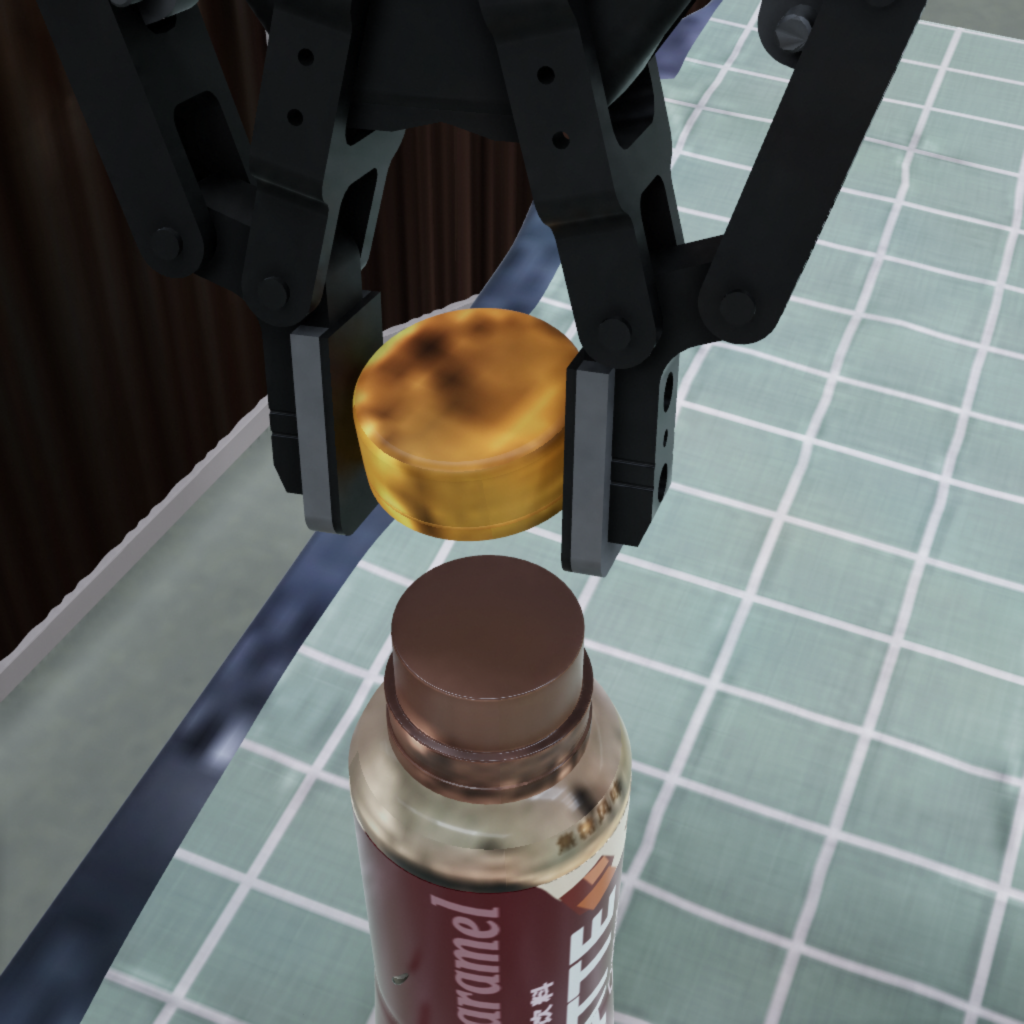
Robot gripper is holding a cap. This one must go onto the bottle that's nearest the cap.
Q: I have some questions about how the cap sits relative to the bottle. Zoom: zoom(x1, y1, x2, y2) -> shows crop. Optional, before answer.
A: zoom(280, 320, 760, 800)
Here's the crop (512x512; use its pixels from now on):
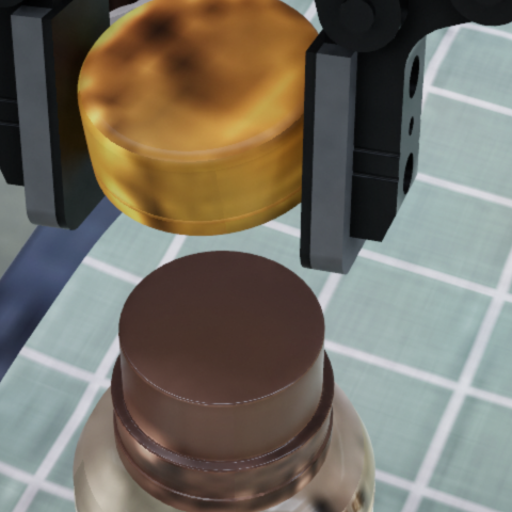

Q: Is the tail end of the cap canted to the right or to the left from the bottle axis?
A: left

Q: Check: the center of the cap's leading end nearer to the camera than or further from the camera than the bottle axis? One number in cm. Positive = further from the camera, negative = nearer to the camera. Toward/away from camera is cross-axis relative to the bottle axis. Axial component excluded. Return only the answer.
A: 1.27

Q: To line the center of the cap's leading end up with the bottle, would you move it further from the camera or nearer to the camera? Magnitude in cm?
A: nearer, 1.27 cm

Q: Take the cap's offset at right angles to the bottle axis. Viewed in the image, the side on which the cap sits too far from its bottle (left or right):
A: Left

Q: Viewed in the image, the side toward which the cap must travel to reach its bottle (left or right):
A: Right

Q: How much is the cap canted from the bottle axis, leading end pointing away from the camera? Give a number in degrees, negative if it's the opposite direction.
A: 4.0

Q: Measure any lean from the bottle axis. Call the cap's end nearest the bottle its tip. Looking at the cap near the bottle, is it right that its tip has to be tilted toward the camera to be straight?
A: Yes

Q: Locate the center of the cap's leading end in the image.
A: [214, 141]

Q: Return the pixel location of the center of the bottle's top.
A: [221, 323]

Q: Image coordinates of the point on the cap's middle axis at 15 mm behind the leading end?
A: [202, 75]

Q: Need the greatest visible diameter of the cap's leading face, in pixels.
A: 248 px

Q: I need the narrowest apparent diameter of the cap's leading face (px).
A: 179 px

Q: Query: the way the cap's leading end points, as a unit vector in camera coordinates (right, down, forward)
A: [0.11, 0.65, 0.75]

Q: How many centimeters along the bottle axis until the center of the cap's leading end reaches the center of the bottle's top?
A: 2.95 cm

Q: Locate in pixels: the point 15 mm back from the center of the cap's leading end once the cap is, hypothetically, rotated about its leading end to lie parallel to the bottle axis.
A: [214, 69]

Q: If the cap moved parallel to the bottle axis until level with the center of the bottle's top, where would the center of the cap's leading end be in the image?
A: [215, 267]

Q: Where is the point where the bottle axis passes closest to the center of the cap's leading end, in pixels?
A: [221, 197]
